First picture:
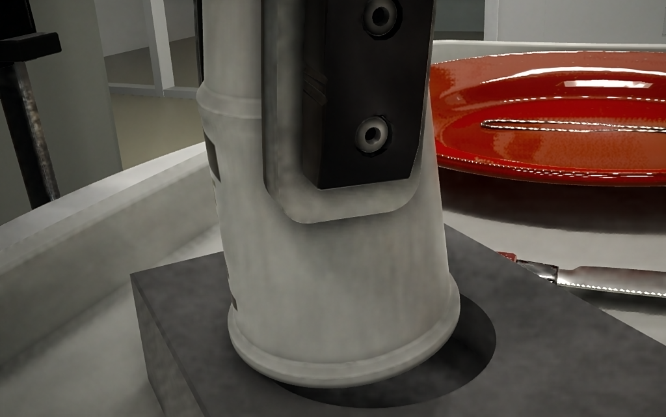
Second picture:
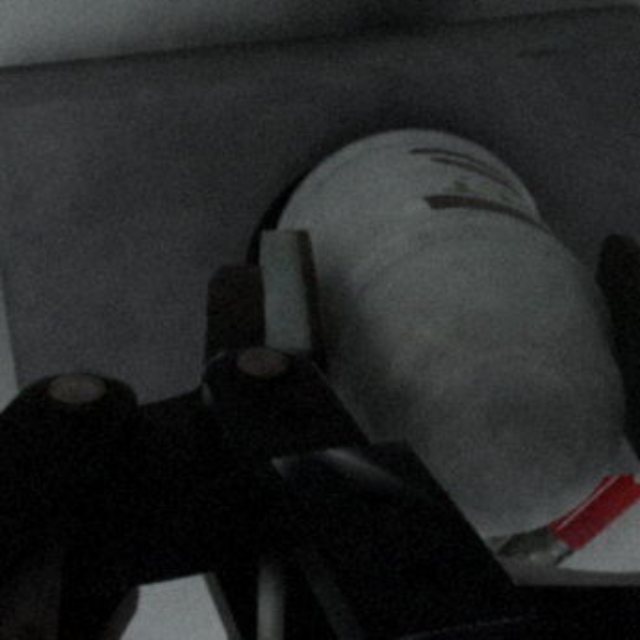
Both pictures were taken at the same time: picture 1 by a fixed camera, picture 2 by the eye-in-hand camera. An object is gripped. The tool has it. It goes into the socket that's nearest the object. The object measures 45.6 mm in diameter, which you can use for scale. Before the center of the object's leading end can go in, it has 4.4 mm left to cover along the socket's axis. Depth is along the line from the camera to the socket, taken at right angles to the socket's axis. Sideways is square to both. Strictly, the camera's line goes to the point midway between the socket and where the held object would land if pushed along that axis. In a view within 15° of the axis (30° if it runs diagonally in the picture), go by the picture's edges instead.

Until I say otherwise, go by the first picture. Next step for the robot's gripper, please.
Tilt the object's rear end 4 degrees right and 6 degrees away from the camera, pivoting on its leading end. Move the object 5.5 mm right. Then guide it straight in.
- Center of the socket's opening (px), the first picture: [372, 330]
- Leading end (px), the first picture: [343, 310]
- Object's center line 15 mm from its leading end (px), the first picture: [334, 245]
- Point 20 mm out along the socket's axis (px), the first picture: [369, 239]
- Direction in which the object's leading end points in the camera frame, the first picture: [0.12, 0.88, 0.45]
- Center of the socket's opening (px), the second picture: [383, 279]
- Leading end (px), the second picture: [407, 263]
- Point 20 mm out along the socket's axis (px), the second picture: [408, 328]
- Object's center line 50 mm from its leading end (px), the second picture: [469, 369]
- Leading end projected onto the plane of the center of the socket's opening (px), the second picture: [401, 253]
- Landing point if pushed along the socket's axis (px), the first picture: [344, 329]
